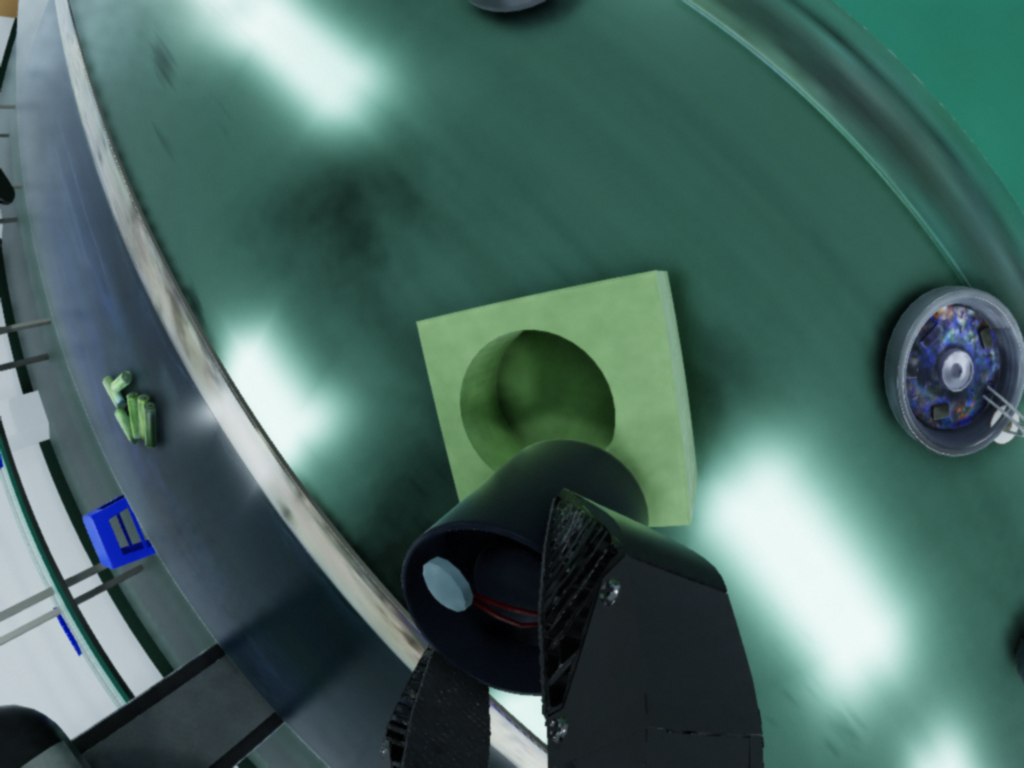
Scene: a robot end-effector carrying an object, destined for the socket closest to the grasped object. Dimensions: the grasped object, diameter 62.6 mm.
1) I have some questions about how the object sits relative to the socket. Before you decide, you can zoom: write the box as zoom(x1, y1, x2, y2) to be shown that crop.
zoom(350, 238, 880, 768)
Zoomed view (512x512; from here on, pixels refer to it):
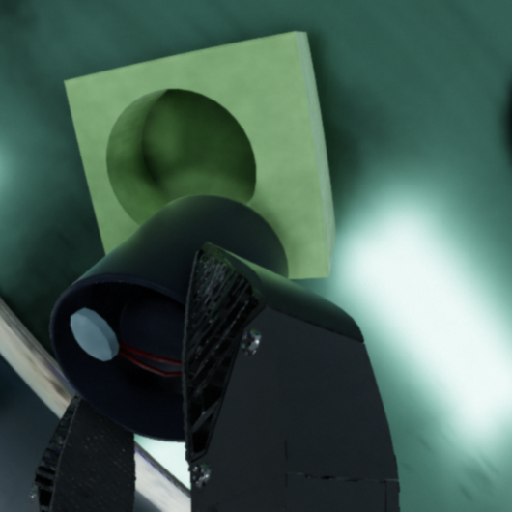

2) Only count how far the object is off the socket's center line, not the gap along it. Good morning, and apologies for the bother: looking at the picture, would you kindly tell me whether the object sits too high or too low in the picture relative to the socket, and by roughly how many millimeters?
Too low, by 37.6 mm

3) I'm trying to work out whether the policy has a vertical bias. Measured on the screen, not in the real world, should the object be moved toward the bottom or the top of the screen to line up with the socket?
Top

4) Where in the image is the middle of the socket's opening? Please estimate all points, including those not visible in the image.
(176, 169)

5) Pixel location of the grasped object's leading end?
(213, 264)

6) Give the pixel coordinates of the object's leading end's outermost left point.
(144, 251)

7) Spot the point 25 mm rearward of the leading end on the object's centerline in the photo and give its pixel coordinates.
(192, 295)

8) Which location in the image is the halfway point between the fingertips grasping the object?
(157, 299)

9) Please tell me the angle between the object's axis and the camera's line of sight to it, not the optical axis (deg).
33

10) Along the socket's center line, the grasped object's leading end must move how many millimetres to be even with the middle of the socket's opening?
2.8 mm

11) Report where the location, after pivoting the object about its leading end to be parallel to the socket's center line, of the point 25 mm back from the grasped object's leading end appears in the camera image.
(192, 295)

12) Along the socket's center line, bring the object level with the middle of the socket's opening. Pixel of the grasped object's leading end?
(215, 261)
